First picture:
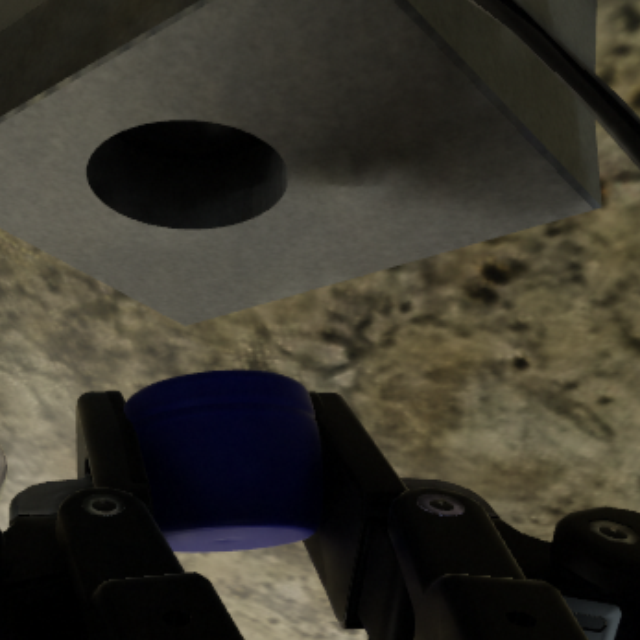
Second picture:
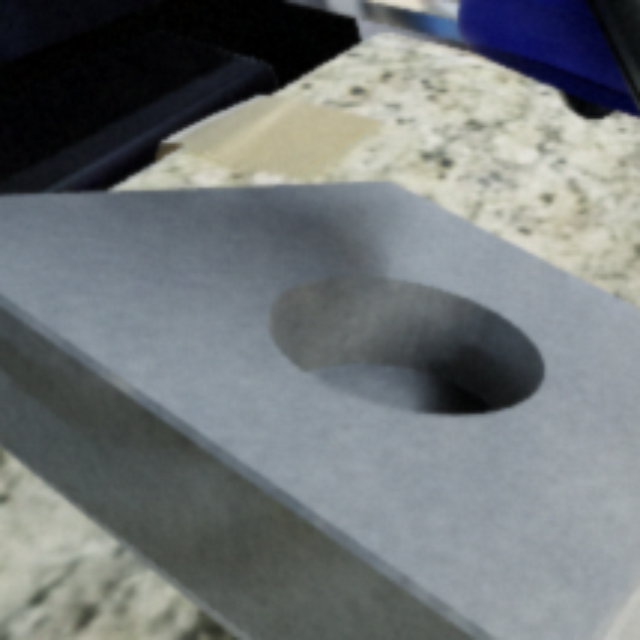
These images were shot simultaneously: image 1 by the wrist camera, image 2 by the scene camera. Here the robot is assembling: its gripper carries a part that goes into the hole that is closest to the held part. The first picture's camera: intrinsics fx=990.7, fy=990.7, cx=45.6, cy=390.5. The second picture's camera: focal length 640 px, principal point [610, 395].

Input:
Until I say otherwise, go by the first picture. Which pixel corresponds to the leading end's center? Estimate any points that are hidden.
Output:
[213, 396]
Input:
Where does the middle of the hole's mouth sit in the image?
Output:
[185, 179]
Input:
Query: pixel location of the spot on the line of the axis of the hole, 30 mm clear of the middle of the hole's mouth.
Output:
[172, 353]
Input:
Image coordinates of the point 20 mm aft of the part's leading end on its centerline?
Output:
[225, 519]
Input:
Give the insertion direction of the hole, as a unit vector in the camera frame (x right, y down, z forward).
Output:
[0.11, -0.94, 0.33]
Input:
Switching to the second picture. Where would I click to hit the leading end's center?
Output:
[581, 89]
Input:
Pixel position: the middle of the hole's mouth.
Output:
[417, 337]
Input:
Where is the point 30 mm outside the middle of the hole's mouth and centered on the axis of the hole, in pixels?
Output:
[476, 76]
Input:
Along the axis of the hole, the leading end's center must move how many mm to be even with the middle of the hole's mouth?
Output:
31.5 mm
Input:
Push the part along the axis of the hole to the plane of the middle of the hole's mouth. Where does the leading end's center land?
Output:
[510, 324]
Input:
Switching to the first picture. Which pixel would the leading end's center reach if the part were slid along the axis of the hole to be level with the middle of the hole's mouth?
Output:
[224, 225]
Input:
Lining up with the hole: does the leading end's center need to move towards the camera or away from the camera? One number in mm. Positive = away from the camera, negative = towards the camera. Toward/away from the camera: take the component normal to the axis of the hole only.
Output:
-13.9
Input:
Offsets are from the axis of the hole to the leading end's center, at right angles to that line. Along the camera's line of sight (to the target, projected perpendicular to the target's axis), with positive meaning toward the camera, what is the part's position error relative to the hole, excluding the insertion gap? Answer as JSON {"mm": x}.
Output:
{"mm": -13.9}
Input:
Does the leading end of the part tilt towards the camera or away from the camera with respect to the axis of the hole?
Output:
towards
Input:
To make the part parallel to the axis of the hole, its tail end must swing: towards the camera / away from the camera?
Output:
towards
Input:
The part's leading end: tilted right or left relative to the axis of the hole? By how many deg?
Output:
left, 8.7°
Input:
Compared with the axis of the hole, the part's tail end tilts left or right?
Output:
right
